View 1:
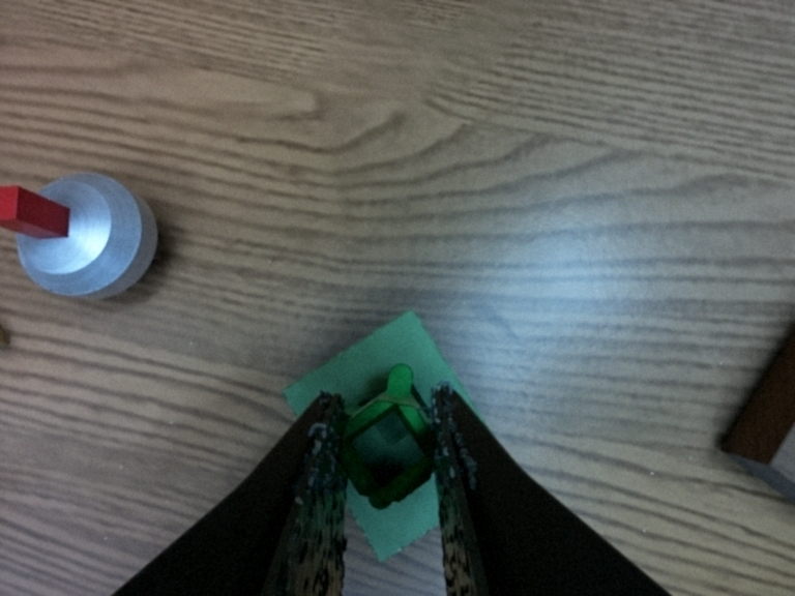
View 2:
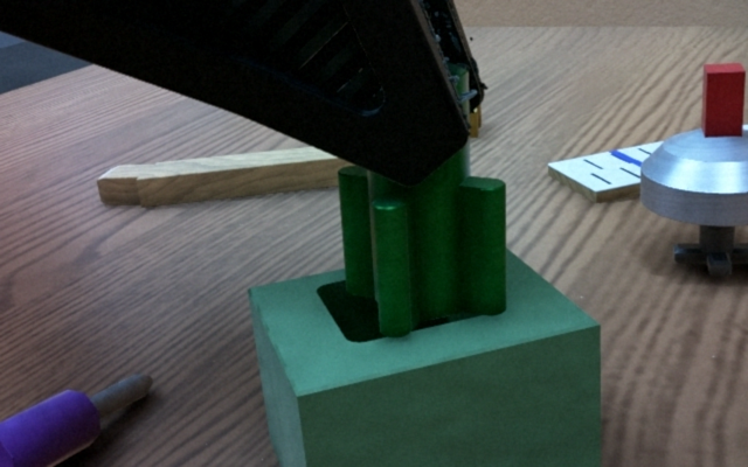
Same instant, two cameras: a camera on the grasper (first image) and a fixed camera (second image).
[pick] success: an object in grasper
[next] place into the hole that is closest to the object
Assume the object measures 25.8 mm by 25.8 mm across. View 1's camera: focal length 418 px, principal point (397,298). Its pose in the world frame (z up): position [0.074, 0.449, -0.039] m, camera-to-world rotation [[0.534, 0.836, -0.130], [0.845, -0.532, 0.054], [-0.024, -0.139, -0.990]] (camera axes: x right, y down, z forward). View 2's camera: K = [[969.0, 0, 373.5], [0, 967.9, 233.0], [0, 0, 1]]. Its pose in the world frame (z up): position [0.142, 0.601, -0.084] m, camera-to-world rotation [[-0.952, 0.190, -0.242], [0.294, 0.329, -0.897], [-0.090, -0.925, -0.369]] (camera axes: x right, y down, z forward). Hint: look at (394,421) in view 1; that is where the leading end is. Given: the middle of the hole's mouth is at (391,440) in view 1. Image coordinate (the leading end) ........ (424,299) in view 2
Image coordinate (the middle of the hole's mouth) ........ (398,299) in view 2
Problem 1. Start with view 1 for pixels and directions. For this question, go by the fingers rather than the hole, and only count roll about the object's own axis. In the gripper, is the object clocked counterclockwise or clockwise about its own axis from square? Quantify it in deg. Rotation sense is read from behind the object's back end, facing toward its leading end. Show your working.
Across its leading end, its midline runs from (369,386) to (419,459)
Square in the fingers, that would run from (391,378) to (396,467)
So it's rolled about 32° counterclockwise
Answer: 32° counterclockwise

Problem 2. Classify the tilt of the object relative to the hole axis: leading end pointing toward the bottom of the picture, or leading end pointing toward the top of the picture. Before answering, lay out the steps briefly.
Leading end at (394,421)
30 mm back along its center line: (390,437)
If it were straight, that would be at (389,442)
The difference has a component of 4.9 px toward the top of the picture
At about 4.53 px/mm, that's 4.9 / 4.53 = 1.1 mm
Its back end leans asin(1.1 / 30) = 2° that way, so its leading end points toward the bottom of the picture
Answer: down

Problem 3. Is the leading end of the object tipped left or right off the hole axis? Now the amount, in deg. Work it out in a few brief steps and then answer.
Leading end at (394,421)
30 mm back along its center line: (390,437)
If it were straight, that would be at (389,442)
The difference has a component of 0.7 px right
At about 4.37 px/mm, that's 0.7 / 4.37 = 0.2 mm
Its back end leans asin(0.2 / 30) = 0° that way
Answer: 0°

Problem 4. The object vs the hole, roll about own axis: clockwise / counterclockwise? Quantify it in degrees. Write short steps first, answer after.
Across its leading end, its midline runs from (369,386) to (419,459)
Matched to the hole, that would run from (371,384) to (417,460)
So it's rolled about 3° counterclockwise
Answer: 3° counterclockwise

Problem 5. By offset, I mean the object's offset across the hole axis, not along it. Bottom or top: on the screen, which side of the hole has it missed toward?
top
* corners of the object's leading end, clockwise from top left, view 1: (334,411), (404,361), (454,432), (383,485)
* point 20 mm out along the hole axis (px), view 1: (388,456)
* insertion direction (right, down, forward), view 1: [0.02, 0.14, 0.99]
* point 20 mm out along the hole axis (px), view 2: (390,206)
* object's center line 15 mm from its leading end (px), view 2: (421,229)
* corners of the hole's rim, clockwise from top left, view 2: (312,286), (440,260), (493,313), (349,345)
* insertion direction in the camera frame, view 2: [0.09, 0.92, 0.37]
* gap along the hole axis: 0.6 mm
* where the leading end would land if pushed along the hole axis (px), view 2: (424,302)
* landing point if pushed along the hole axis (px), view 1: (394,421)

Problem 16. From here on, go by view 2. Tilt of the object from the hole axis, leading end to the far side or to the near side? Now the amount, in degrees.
1° to the far side

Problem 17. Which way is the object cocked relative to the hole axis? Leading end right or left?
left

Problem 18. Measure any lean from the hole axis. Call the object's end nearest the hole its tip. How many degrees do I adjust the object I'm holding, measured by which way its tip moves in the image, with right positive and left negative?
2°

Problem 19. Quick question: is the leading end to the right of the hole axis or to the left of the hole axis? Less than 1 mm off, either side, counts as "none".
right

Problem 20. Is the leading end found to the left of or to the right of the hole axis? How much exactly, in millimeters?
5.0 mm right
